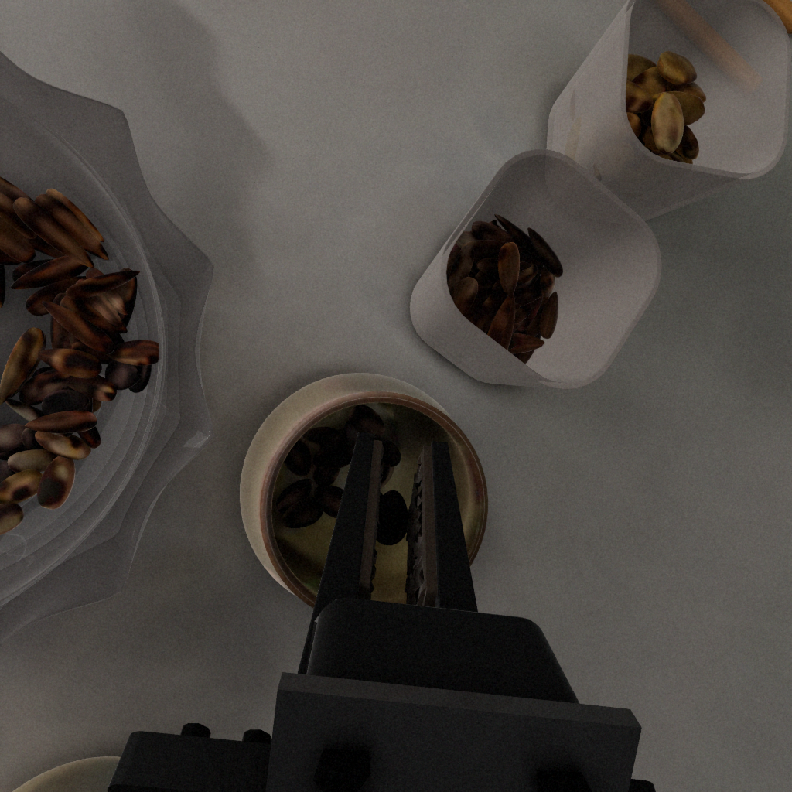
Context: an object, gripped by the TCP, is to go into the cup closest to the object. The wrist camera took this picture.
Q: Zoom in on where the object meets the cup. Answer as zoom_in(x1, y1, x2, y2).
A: zoom_in(220, 280, 670, 730)
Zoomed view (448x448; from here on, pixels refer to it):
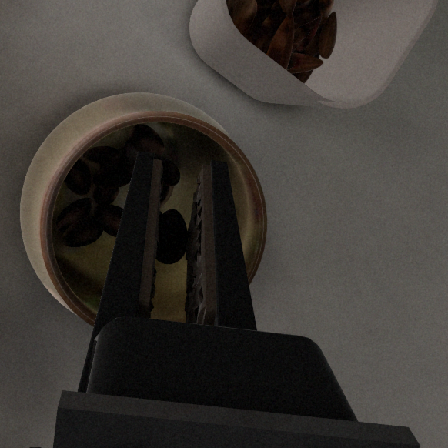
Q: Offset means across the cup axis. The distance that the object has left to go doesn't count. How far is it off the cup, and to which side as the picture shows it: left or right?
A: 1.9 mm to the right
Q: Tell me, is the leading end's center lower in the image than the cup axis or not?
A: Yes
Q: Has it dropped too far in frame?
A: Yes
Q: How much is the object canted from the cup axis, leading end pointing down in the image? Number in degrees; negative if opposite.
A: 3.8
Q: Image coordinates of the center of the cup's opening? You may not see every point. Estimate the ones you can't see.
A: (159, 226)
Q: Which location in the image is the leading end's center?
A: (169, 235)
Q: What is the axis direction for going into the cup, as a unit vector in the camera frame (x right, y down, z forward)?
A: [-0.20, 0.03, 0.98]
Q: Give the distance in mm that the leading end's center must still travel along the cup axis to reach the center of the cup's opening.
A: Unclear from nearly end-on: roughly 1 to 19 mm. A look from the side would settle it.
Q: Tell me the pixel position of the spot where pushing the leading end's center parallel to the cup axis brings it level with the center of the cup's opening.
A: (165, 231)
